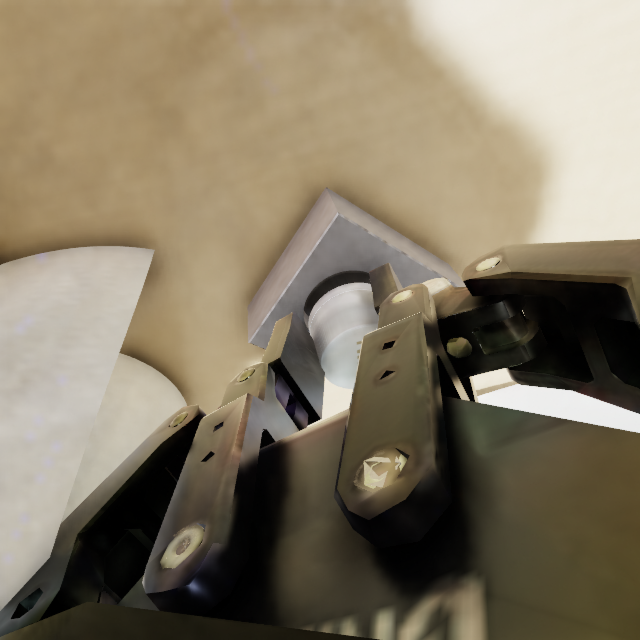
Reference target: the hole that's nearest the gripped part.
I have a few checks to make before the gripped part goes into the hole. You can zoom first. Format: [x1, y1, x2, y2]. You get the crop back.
[270, 200, 460, 390]
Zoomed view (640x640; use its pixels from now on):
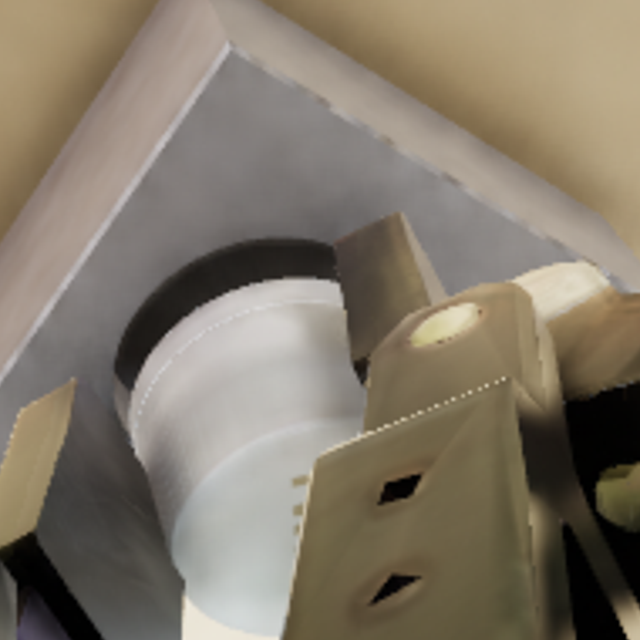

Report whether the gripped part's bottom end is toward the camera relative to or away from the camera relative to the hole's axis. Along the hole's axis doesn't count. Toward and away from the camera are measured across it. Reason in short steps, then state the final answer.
Leading end at (273,401), hole at (259,367)
Gap along the axis ≈ 5.2 mm
Pushed straight in, it lands at (263,374)
Its miss has a component of 7.8 px away from the camera
Scale that way ≈ 7.23 px/mm
Offset = 7.8 / 7.23 = 1.1 mm
Final answer: away

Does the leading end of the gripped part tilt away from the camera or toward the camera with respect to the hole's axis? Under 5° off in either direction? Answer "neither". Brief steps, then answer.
If it were straight, the gripped part would be seen about 37° from end-on
It's seen about 40° from end-on
Its rear end leans 40 - 37 = 3° away from the camera, so its leading end points toward the camera
Final answer: neither

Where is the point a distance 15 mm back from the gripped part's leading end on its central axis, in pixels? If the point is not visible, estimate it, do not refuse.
(304,490)

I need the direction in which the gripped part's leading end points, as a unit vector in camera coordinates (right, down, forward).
[-0.15, -0.61, 0.78]

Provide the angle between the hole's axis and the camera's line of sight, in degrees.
36°
